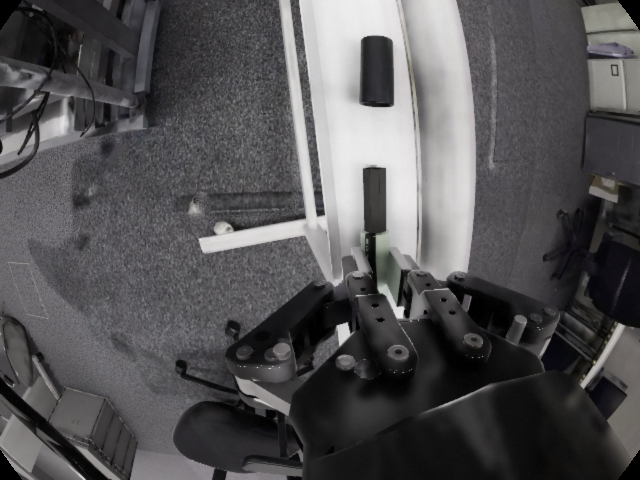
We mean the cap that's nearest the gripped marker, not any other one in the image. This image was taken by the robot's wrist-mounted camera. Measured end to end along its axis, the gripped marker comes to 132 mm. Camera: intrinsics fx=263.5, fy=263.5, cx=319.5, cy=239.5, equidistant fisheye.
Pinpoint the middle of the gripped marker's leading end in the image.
(374, 168)
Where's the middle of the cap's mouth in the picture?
(376, 104)
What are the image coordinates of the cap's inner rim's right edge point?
(390, 105)
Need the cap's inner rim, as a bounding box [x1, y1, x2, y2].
[362, 102, 390, 107]
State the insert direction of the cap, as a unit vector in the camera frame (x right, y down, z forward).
[0.02, -0.94, -0.35]
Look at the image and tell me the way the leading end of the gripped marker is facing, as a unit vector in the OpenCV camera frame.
[-0.07, -0.94, -0.33]
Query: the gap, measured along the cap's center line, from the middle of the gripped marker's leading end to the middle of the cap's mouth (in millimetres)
35.5 mm
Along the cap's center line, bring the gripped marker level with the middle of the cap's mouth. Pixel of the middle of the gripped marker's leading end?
(376, 105)
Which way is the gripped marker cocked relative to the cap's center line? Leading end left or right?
Left
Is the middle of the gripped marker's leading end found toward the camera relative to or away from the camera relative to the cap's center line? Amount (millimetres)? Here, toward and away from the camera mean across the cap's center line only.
Unclear from this view: somewhere between 10.0 mm toward and 5.0 mm away. I'd look again from closer, or from another side.
